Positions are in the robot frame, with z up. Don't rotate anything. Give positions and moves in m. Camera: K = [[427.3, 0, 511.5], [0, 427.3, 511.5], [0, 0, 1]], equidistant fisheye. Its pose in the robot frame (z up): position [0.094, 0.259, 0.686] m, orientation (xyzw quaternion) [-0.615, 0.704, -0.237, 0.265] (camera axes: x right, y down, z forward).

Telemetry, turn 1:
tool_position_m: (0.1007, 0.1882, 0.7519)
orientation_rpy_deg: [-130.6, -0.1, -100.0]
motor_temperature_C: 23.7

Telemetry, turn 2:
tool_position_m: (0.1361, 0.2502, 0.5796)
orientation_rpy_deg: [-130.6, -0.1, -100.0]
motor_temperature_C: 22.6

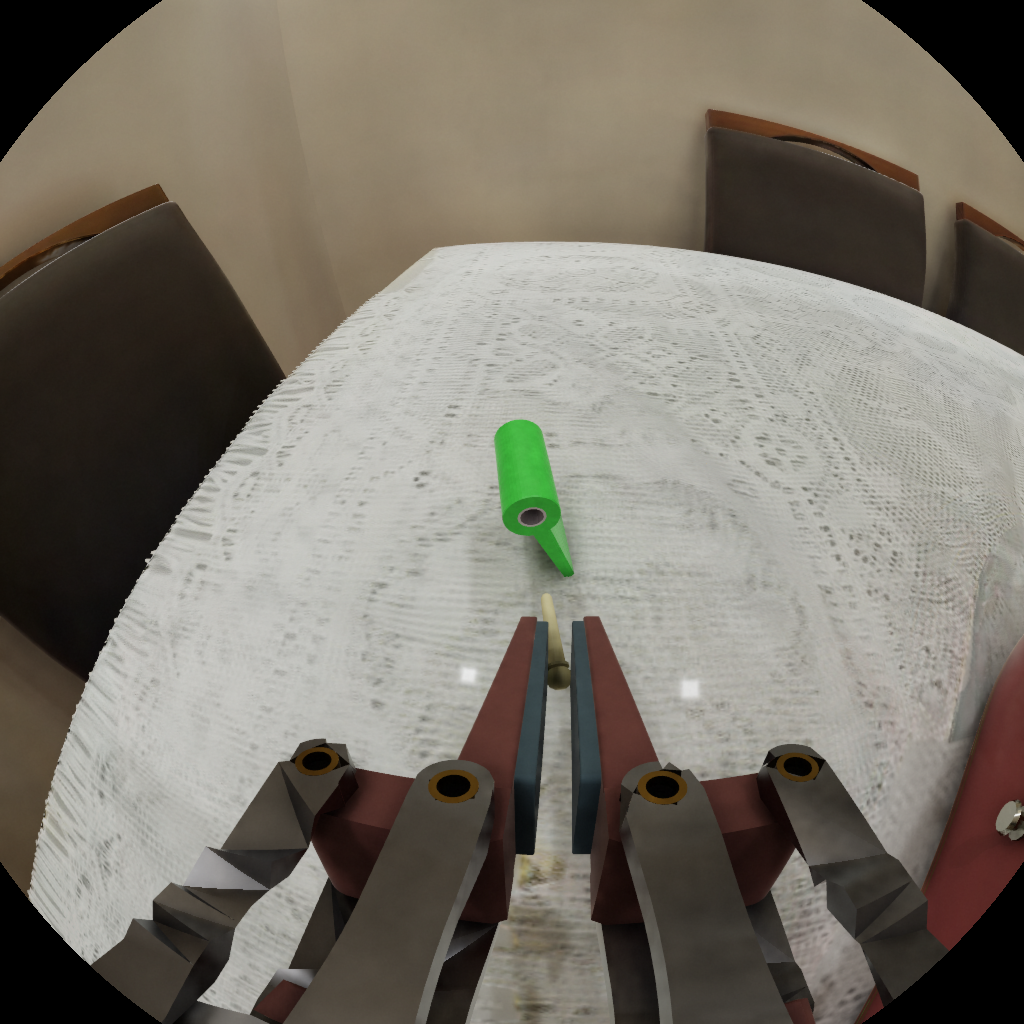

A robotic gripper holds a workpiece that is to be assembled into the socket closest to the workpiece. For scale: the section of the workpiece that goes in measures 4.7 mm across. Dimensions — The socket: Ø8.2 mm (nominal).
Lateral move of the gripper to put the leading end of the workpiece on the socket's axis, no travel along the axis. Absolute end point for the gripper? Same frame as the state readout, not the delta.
(0.1361, 0.2506, 0.5817)

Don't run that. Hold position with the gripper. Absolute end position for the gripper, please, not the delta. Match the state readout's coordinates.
(0.1361, 0.2502, 0.5796)

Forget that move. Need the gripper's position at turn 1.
(0.1007, 0.1882, 0.7519)
